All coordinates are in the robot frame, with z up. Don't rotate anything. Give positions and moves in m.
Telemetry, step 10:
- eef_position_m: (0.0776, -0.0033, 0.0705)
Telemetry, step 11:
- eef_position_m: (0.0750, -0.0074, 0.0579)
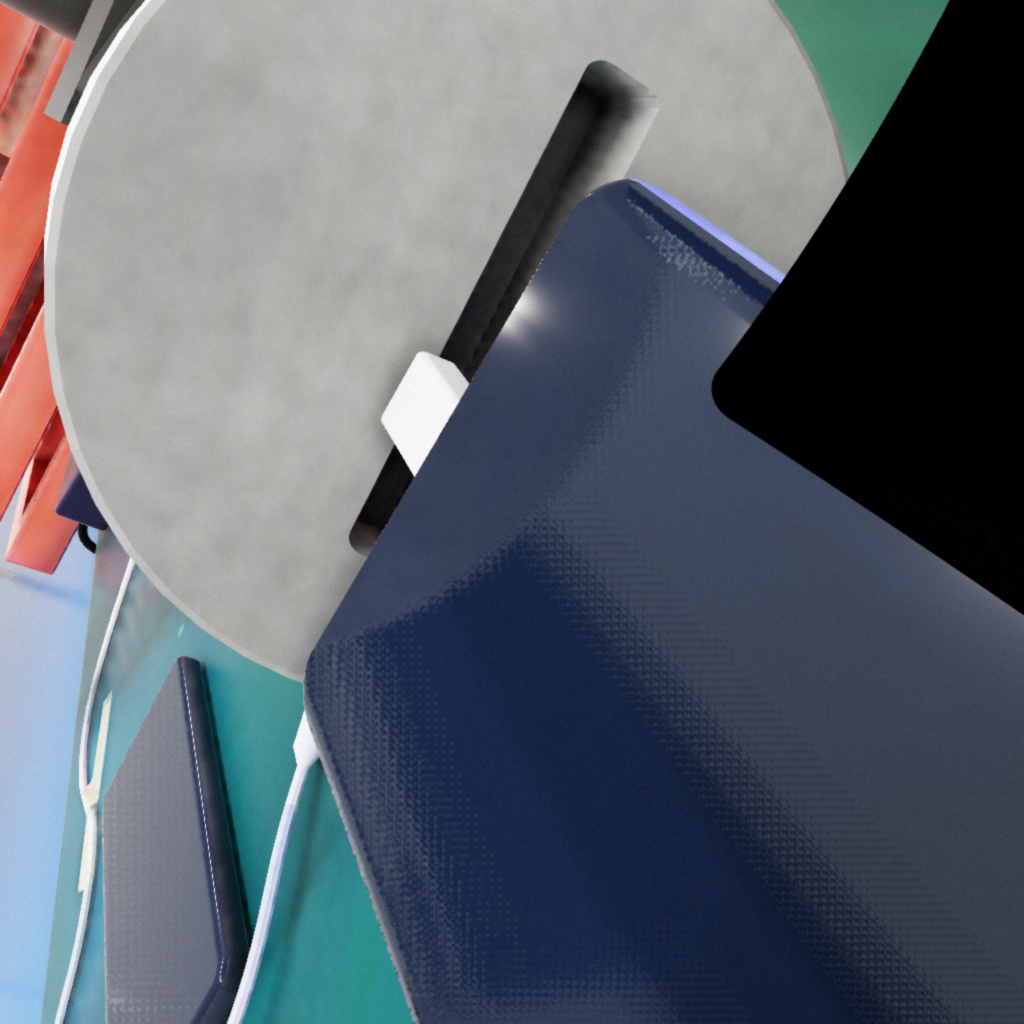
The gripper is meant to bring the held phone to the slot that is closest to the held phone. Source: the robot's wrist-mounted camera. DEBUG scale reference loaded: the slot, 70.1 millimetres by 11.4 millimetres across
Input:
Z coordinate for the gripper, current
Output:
0.0579 m
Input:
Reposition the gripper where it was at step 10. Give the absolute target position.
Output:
(0.0776, -0.0033, 0.0705)
